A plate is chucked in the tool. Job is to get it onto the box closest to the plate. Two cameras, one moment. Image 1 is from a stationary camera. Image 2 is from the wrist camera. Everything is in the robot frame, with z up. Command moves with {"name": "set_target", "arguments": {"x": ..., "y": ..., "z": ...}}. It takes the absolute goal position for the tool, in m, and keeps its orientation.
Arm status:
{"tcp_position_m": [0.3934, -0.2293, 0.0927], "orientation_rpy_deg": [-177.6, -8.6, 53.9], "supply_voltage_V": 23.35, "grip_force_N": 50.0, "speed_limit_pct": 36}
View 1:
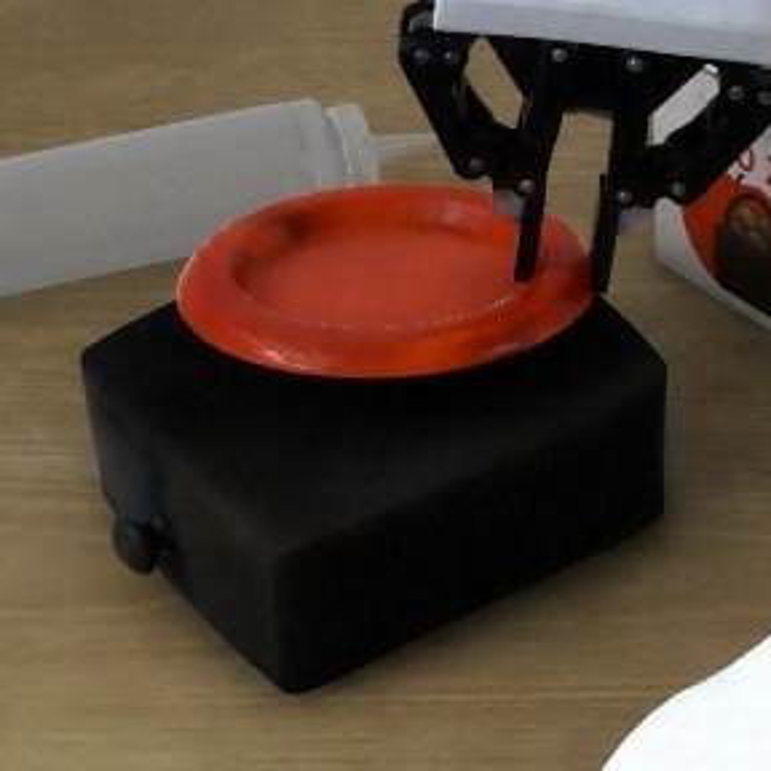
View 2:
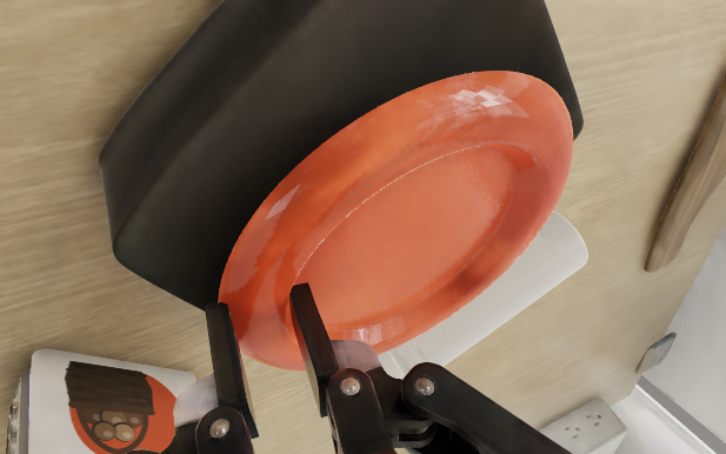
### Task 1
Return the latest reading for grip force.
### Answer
50.0 N
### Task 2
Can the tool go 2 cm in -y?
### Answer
{"name": "set_target", "arguments": {"x": 0.3934, "y": -0.2493, "z": 0.0927}}
